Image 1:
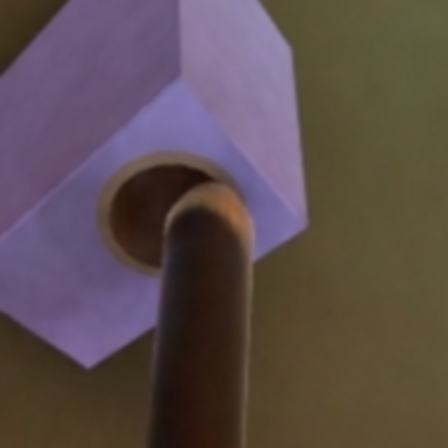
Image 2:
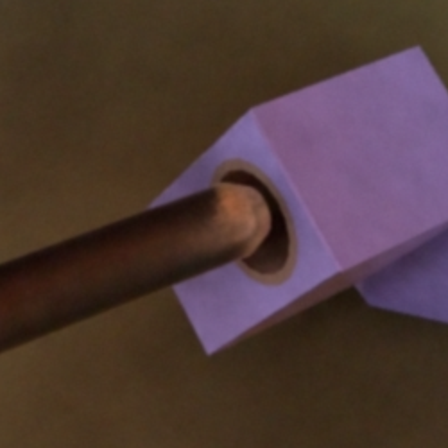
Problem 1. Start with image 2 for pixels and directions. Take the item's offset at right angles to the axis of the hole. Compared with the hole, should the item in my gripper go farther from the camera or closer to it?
It should go farther from the camera.

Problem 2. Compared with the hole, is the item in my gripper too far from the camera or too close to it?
It's too close to the camera.

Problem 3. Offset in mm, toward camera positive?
7.0 mm

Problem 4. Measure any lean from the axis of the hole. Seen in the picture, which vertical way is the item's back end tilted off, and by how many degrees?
Up, 2.0°

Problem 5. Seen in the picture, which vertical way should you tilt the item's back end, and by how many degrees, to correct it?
Down, 2.0°

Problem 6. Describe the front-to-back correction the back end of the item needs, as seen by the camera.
Leaning toward the camera

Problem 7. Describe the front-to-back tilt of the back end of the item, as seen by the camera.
Leaning away from the camera

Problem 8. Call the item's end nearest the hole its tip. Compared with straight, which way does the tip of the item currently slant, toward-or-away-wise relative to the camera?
Toward the camera

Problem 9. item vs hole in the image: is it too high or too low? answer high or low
high
